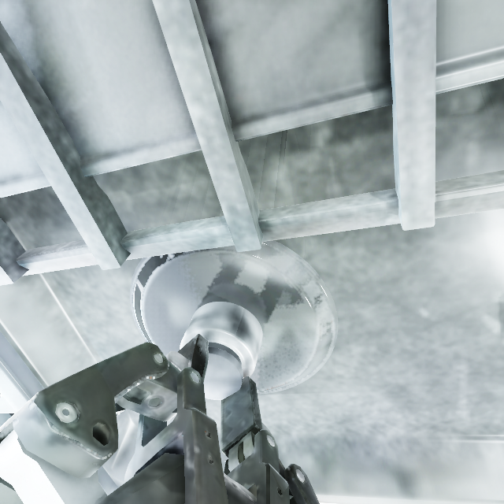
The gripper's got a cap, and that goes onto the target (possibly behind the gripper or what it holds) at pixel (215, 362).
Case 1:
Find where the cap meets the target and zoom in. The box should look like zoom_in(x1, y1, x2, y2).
zoom_in(160, 300, 280, 420)
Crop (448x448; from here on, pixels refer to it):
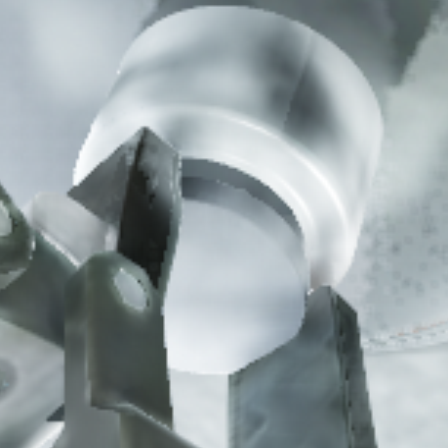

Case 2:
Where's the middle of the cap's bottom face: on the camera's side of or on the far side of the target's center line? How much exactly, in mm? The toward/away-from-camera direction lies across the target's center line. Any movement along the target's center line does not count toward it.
far side, 4.0 mm

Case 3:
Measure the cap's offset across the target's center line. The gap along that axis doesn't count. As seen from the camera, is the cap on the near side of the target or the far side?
far
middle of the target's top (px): [205, 232]
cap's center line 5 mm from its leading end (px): [190, 287]
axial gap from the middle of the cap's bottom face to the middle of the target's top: 2.2 mm

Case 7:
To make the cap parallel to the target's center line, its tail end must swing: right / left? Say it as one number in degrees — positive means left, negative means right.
1
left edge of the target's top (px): [103, 195]
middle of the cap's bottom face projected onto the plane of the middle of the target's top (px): [202, 250]
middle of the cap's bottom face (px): [198, 262]
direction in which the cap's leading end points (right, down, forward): [0.14, -0.43, 0.89]

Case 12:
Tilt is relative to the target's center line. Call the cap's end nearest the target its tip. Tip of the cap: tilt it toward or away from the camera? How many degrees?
Toward, 4°
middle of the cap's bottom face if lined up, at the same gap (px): [201, 244]
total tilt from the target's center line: 5 degrees
